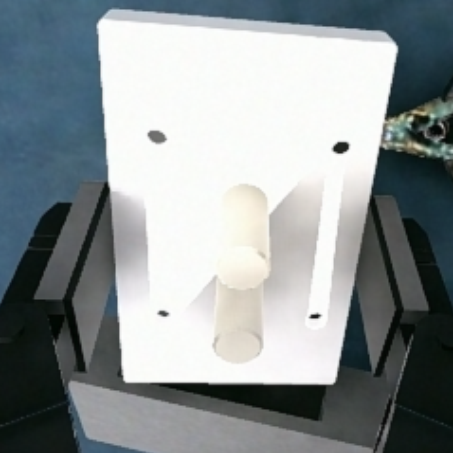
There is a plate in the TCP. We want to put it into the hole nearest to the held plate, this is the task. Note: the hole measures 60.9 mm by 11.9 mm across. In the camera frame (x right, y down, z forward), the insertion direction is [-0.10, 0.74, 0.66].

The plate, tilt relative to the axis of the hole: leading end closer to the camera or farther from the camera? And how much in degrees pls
Closer, 13°

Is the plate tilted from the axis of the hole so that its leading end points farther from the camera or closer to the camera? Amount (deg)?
Closer, 13°

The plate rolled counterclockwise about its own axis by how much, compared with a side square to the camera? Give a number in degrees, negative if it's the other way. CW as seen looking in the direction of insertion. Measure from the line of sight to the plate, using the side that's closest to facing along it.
1

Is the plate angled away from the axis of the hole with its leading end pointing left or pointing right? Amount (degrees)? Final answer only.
Left, 1°

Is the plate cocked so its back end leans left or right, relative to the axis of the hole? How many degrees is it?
Right, 1°

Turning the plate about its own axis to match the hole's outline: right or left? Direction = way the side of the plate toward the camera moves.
Left

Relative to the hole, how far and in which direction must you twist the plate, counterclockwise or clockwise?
Twist it 13° clockwise.

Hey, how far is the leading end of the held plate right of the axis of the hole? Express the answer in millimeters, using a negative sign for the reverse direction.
2.4

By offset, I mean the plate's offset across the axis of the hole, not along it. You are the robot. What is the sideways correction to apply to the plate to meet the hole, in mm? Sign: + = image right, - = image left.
-2.4 mm
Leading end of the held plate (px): [232, 370]
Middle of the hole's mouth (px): [223, 379]
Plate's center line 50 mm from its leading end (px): [240, 224]
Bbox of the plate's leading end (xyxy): [123, 355, 335, 385]
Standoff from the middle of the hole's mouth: 5.6 mm
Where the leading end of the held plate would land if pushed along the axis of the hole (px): [231, 379]
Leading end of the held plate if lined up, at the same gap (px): [223, 370]
